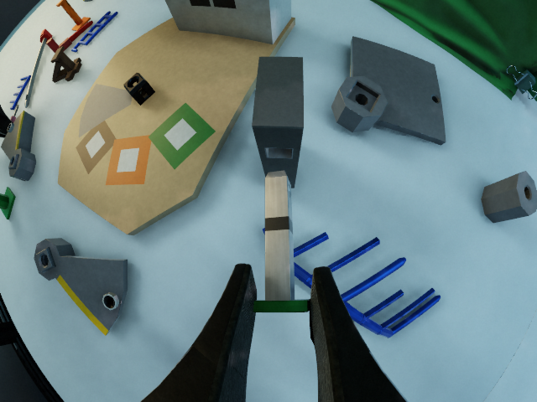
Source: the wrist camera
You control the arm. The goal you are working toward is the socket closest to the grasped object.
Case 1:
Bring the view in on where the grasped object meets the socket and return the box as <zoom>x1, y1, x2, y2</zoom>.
<zoom>210, 110, 360, 260</zoom>
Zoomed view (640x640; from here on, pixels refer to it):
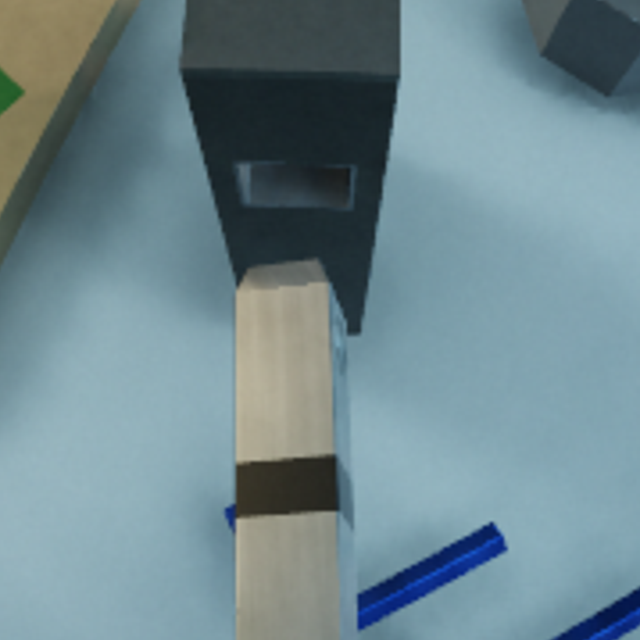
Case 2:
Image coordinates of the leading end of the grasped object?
(290, 278)
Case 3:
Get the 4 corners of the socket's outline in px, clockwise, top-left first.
(237, 163), (351, 167), (348, 208), (245, 204)
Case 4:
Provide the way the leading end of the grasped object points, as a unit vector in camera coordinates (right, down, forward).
[-0.01, -0.93, 0.37]
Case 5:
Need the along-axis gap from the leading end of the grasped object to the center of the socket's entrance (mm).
10.6 mm
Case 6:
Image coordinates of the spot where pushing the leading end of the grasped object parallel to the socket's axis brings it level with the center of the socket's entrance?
(294, 194)
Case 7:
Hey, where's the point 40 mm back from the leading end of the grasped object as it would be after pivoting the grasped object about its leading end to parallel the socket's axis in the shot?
(272, 623)
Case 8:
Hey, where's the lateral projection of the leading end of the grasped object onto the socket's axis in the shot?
(291, 271)
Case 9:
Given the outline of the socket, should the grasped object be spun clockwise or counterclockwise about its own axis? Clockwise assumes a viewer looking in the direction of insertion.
clockwise
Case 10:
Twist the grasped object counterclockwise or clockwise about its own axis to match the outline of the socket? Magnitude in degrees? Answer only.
clockwise, 10.7 deg
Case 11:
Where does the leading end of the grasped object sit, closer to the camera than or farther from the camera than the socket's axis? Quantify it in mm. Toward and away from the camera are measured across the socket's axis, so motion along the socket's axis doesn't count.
farther, 2.5 mm
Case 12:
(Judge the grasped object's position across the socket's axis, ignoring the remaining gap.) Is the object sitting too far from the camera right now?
Yes
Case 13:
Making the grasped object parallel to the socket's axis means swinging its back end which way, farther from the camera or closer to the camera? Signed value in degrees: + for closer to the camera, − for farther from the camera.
-10.7
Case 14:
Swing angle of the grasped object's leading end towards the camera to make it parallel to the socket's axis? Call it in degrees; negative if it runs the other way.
10.7
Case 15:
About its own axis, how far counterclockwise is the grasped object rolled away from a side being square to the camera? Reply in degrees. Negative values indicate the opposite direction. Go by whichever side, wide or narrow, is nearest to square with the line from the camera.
11.4
